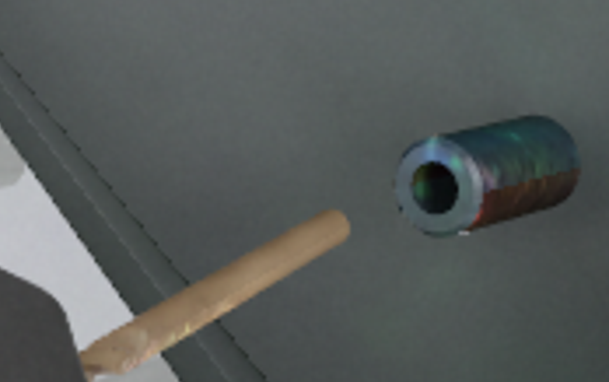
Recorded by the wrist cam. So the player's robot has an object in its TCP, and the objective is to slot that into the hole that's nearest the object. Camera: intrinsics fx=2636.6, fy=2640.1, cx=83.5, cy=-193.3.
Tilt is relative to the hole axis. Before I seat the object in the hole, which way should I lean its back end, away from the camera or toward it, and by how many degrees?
Away from the camera, by 6.3 degrees.

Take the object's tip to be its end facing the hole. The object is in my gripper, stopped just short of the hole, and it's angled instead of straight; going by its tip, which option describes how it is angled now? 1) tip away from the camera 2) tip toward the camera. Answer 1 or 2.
1

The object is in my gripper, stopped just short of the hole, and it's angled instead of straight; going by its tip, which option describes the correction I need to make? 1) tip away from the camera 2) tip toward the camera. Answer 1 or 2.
2

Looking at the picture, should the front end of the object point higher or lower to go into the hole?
lower

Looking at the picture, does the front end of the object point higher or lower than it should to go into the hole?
higher

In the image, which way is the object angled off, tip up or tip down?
Tip up

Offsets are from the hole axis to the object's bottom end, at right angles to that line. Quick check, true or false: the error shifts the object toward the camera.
False

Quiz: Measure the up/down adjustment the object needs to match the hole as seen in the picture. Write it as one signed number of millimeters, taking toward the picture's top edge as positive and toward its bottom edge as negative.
+0.7 mm

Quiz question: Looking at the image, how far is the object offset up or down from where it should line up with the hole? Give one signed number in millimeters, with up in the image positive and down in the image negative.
-0.7 mm

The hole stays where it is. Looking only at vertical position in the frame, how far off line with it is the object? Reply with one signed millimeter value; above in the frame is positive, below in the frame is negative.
-0.7 mm
